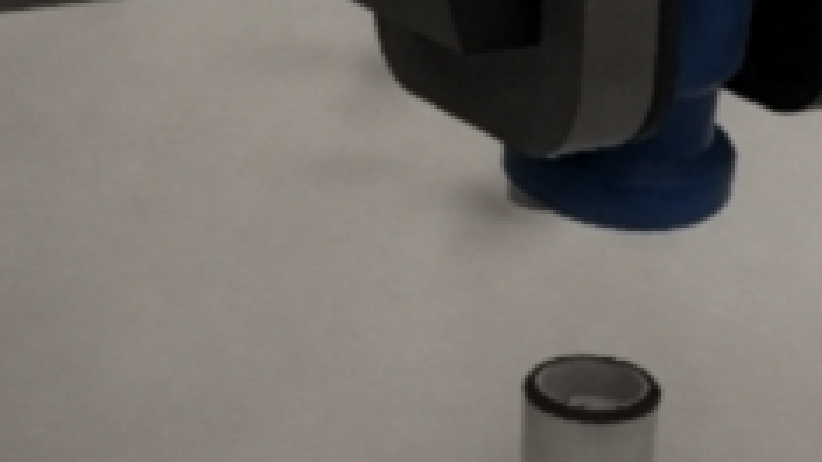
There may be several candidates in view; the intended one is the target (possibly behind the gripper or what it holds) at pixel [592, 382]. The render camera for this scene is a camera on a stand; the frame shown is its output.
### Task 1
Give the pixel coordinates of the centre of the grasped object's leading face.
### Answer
(615, 181)
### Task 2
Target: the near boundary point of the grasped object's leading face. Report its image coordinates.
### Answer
(611, 232)
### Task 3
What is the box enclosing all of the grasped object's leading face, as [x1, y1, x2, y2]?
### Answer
[500, 133, 729, 234]
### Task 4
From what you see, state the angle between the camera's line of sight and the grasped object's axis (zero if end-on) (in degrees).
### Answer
66
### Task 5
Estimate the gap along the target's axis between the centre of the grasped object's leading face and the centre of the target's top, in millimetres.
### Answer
11
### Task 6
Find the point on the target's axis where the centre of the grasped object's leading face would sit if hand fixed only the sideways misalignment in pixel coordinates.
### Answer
(604, 203)
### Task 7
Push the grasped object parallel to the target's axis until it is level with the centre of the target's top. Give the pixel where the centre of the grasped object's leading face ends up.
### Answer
(603, 356)
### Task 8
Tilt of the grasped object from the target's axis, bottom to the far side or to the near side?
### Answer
far side
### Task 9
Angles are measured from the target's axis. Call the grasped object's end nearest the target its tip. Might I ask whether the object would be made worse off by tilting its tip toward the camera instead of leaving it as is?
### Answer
No
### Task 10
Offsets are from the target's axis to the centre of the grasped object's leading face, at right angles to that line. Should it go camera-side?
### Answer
Yes.
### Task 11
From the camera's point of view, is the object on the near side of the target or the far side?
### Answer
The far side.
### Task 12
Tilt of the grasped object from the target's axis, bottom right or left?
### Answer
left
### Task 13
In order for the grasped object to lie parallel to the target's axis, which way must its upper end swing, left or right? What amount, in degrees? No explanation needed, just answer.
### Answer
4 degrees left
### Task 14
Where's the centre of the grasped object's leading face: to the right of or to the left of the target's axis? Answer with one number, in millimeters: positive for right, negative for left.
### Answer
1
